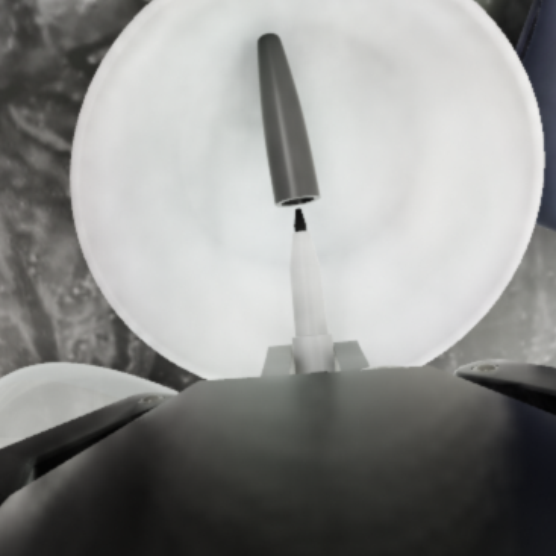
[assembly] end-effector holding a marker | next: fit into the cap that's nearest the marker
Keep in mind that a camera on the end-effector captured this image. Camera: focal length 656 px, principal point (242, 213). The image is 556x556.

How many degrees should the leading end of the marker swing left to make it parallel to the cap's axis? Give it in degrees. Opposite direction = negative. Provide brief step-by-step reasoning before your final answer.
Leading end at (298, 207)
30 mm back along its center line: (310, 317)
If it were straight, that would be at (318, 316)
The difference has a component of 8.0 px left
At about 3.75 px/mm, that's 8.0 / 3.75 = 2.1 mm
Its back end leans asin(2.1 / 30) = 4° that way, so its leading end points right
So: +4

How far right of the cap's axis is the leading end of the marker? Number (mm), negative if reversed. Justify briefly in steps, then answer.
Leading end at (298, 207), cap at (297, 201)
Gap along the axis ≈ 1.7 mm
Pushed straight in, it lands at (297, 201)
Its miss has a component of 0.8 px left
Scale that way ≈ 3.63 px/mm
Offset = 0.8 / 3.63 = 0.2 mm
So: -0.2
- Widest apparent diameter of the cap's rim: 34 px
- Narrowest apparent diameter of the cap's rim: 6 px
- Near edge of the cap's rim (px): (297, 198)
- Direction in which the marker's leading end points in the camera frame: [-0.09, -0.98, 0.18]
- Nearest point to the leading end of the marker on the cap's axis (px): (299, 207)
